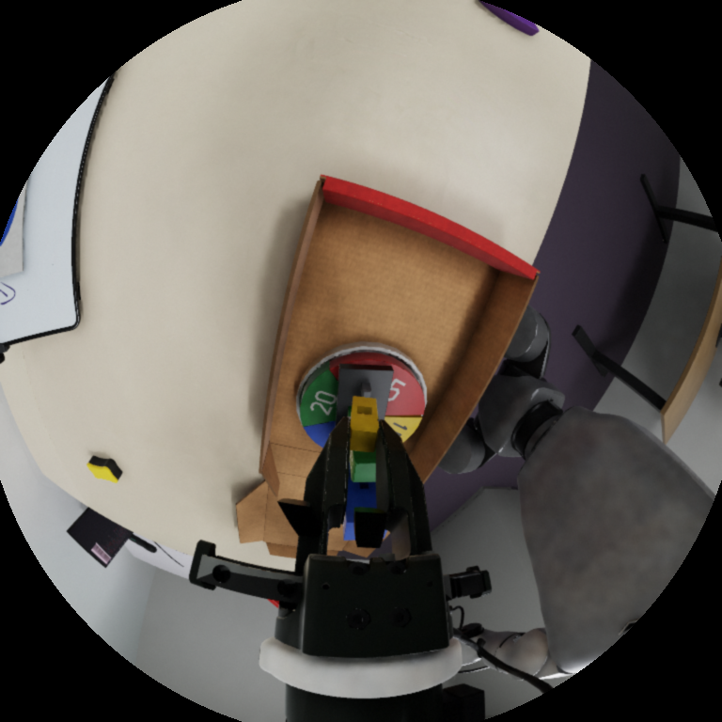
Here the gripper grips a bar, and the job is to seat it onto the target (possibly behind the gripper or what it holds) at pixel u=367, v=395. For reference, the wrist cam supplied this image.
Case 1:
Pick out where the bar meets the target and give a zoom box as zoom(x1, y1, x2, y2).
zoom(310, 350, 420, 460)
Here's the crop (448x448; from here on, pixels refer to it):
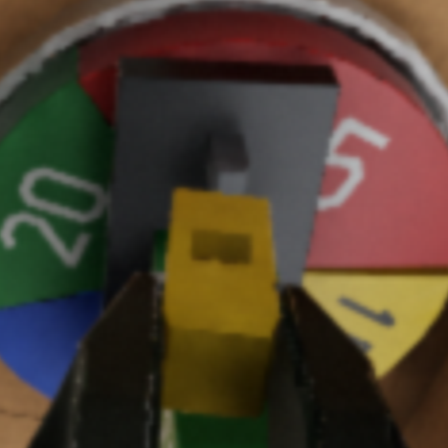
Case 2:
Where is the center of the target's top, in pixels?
(231,184)
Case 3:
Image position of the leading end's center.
(215,234)
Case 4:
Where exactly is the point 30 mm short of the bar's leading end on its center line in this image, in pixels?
(214,336)
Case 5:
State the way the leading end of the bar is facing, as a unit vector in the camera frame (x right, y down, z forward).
[0.01, -0.26, 0.96]
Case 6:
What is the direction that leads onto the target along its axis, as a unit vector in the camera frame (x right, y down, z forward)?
[-0.10, -0.46, 0.88]
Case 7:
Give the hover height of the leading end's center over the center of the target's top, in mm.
24 mm
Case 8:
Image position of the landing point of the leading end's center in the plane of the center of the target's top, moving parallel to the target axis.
(200,148)
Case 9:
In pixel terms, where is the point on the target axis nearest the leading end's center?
(250,272)
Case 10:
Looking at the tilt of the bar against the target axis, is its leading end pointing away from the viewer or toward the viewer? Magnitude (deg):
Away, 12.9°
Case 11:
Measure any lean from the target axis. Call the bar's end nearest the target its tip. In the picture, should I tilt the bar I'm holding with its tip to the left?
Yes
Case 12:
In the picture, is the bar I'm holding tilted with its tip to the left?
No
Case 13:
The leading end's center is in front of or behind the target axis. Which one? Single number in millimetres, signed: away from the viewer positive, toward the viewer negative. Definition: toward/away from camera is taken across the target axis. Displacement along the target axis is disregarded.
-9
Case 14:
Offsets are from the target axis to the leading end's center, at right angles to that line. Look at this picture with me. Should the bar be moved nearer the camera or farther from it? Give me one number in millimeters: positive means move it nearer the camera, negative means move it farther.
-9 mm
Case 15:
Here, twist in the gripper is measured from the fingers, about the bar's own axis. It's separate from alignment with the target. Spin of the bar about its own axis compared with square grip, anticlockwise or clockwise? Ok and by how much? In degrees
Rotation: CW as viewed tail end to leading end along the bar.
Clockwise, 1.2°
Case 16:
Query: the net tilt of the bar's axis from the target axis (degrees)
13.5°
